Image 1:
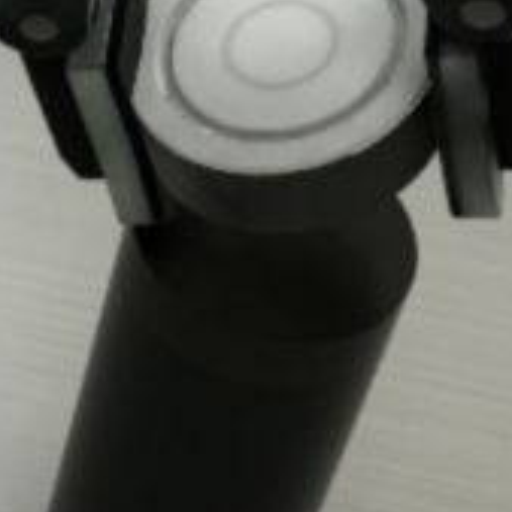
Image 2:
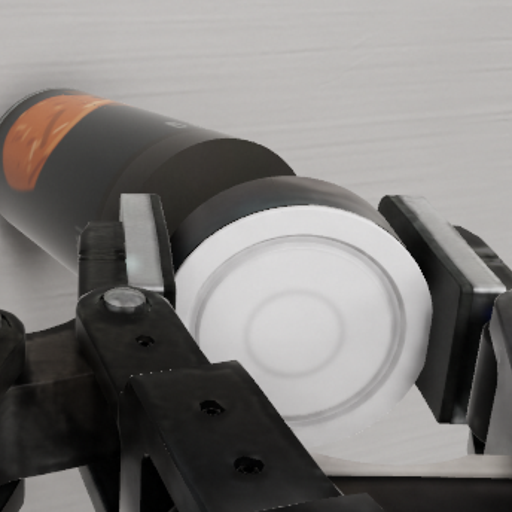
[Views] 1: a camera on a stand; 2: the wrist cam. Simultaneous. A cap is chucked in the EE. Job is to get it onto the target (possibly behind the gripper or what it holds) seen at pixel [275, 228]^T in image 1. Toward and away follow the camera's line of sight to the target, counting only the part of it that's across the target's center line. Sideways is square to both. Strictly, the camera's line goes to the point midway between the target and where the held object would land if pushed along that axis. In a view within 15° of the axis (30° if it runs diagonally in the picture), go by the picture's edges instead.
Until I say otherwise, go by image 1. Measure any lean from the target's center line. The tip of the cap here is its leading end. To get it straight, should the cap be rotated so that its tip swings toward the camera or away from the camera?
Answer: Toward the camera
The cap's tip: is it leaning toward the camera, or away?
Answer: away
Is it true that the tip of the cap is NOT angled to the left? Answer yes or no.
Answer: yes
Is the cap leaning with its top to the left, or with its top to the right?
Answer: Top to the left
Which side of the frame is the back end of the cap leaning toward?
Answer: Left
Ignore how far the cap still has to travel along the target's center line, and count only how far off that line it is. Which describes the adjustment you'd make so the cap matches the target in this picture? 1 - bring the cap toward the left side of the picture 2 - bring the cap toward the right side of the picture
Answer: 2
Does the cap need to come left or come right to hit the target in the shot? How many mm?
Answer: Right, 2 mm
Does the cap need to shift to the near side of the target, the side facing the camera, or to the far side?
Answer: far
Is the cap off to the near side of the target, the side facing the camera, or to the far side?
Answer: near
